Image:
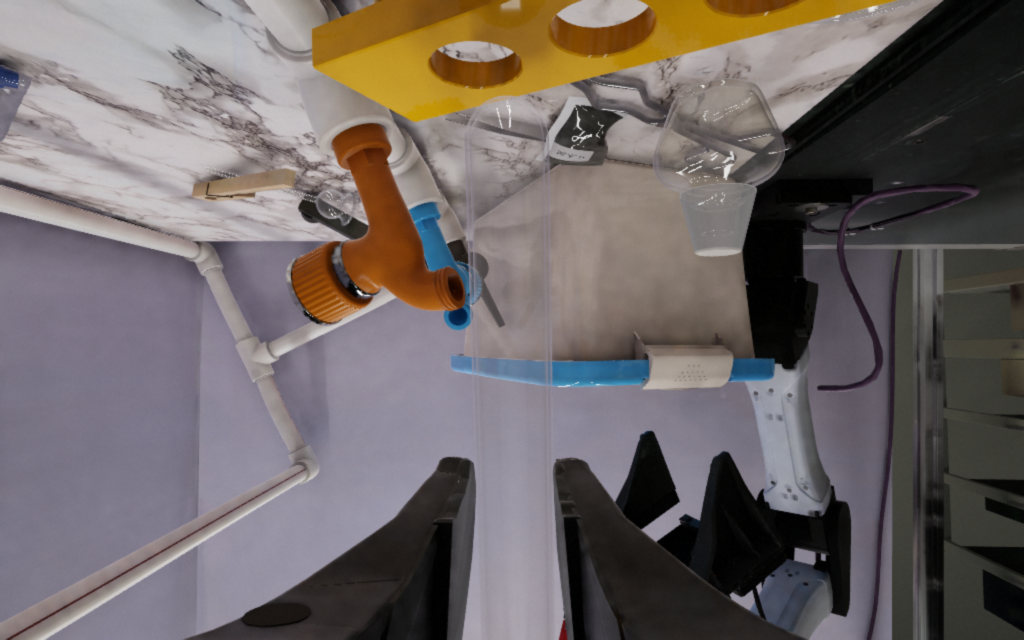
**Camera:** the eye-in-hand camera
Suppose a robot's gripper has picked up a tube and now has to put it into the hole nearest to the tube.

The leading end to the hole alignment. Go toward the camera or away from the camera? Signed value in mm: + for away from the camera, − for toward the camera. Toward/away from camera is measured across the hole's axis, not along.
5.3
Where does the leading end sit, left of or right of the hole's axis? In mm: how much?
7.1 mm right
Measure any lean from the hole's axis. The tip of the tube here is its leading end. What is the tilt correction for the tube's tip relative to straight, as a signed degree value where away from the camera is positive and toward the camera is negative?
+11°
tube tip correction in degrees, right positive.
2
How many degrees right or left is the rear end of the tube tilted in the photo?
2° right.
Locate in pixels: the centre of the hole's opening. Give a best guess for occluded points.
(475, 66)
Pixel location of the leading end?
(505, 96)
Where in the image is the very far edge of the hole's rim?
(476, 88)
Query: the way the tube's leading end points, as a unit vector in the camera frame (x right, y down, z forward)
[-0.02, -0.99, -0.14]
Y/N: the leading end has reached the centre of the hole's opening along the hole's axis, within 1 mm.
No
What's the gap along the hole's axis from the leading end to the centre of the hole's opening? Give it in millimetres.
9.6 mm
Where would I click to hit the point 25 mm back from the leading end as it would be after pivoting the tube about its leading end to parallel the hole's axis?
(505, 204)
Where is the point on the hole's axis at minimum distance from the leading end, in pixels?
(475, 106)
